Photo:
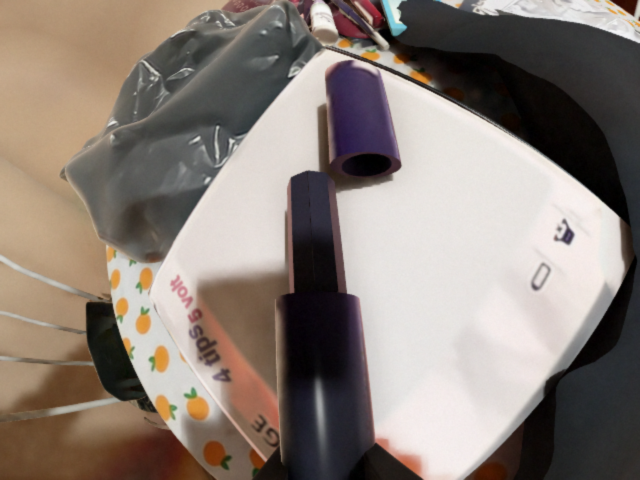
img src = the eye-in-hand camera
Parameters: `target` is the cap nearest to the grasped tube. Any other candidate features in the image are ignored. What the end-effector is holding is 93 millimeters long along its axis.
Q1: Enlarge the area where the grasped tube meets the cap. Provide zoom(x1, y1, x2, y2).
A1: zoom(190, 140, 420, 370)
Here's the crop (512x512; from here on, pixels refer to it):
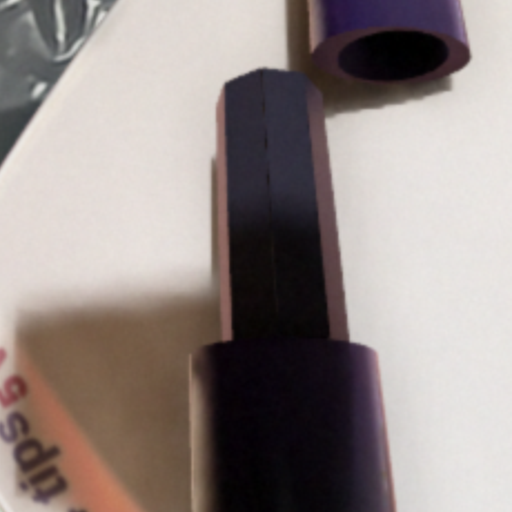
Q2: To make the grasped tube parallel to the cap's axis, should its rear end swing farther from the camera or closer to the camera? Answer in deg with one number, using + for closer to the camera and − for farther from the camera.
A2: -12.0
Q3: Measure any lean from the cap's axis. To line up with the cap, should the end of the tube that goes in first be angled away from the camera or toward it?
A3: toward
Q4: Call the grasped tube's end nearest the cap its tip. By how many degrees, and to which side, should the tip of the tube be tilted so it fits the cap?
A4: 2.4° to the right
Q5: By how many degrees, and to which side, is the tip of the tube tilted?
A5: 2.4° to the left
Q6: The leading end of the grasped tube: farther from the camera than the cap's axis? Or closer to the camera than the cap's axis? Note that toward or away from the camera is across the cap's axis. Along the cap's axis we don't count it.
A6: Farther
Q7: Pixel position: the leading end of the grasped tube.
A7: (268, 100)
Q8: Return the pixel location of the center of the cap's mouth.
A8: (393, 57)
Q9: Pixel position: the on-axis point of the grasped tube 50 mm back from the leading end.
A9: (296, 510)
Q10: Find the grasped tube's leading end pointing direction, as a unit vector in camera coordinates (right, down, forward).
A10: [-0.07, -0.90, 0.43]
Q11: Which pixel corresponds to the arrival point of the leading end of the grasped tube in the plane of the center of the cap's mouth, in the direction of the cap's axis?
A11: (267, 73)
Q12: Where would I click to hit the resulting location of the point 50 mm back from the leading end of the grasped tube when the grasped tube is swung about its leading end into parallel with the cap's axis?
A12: (286, 501)
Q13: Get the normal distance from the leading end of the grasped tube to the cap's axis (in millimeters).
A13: 16.5 mm
